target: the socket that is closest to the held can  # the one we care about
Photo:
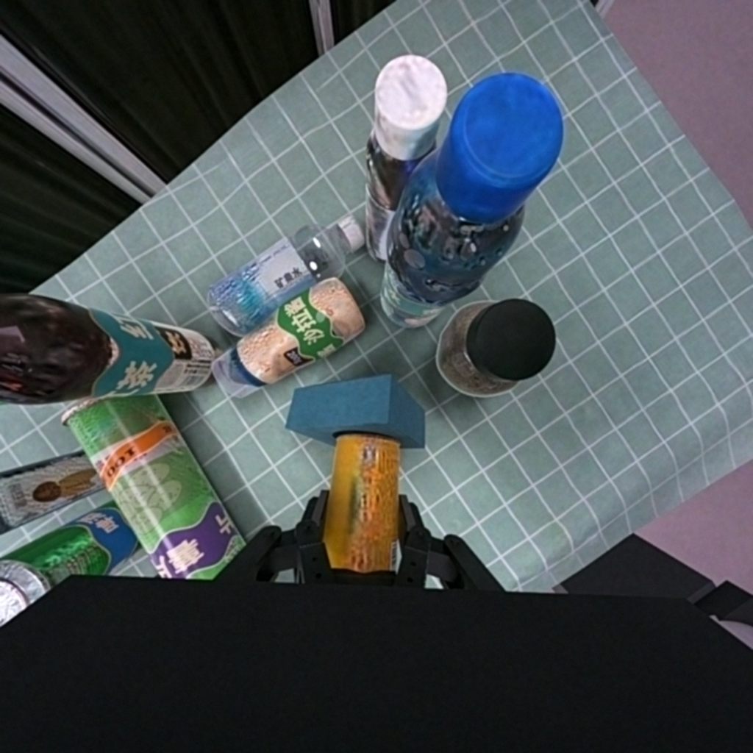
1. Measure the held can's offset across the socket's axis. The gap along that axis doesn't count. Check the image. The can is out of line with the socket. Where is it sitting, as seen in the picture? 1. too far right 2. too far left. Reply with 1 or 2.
1
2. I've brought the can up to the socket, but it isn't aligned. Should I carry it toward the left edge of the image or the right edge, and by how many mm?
The left edge, 3.1 mm
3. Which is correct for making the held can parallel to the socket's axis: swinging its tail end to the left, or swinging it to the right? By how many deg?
Left, 1.2 degrees
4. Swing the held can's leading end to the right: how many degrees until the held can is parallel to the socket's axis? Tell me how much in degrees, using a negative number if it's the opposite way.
1.2
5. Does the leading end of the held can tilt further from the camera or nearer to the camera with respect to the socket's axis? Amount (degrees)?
Nearer, 0.9 degrees
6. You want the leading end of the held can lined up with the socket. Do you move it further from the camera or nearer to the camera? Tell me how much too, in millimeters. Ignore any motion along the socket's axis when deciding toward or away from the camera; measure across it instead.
Can't tell exactly from this view: somewhere between 11.0 mm nearer and 5.0 mm further. A closer look or another angle would help.
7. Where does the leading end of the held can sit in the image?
(368, 441)
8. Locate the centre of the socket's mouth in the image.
(364, 439)
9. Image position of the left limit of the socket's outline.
(332, 435)
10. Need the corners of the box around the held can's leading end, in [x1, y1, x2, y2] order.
[336, 433, 400, 447]
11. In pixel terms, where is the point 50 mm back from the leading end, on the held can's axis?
(362, 512)
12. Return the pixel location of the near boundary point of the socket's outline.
(365, 430)
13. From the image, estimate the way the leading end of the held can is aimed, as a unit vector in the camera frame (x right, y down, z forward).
[0.07, -0.90, 0.43]
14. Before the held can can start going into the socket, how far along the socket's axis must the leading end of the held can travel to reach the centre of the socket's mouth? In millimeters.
1.4 mm
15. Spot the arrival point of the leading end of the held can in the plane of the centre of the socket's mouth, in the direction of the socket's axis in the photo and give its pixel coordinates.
(368, 439)
